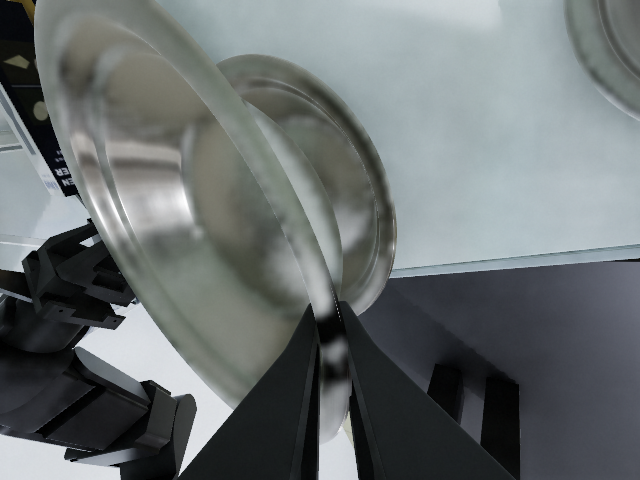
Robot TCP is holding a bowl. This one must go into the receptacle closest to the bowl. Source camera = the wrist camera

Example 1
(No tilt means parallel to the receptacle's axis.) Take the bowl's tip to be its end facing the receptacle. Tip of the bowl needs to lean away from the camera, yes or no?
Yes
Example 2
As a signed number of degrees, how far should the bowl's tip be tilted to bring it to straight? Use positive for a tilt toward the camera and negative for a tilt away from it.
-3.0°
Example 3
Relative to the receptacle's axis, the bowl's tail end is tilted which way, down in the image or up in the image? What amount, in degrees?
1.9 degrees up
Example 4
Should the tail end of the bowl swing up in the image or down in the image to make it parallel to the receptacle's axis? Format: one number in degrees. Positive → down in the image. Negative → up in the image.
1.9
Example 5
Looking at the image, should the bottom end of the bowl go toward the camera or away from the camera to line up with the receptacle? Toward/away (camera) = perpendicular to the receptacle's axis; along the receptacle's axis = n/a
away
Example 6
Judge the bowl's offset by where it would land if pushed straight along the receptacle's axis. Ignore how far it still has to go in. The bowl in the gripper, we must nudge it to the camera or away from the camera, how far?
Away from the camera, 30.9 mm.
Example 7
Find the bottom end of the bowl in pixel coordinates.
(253, 225)
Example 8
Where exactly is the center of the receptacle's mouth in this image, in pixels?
(263, 217)
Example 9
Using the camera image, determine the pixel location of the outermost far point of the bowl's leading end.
(214, 245)
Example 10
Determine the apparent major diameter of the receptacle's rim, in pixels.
268
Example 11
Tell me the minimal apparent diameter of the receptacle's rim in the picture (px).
174
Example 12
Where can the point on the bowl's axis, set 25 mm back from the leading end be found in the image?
(226, 238)
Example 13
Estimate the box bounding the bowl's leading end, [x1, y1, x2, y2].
[192, 112, 339, 311]
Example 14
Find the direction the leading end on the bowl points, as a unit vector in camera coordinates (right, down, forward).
[0.59, -0.41, 0.69]
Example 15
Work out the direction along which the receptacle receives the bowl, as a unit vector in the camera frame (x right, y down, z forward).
[0.54, -0.43, 0.72]
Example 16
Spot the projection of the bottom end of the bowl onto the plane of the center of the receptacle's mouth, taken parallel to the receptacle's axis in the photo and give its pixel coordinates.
(284, 208)
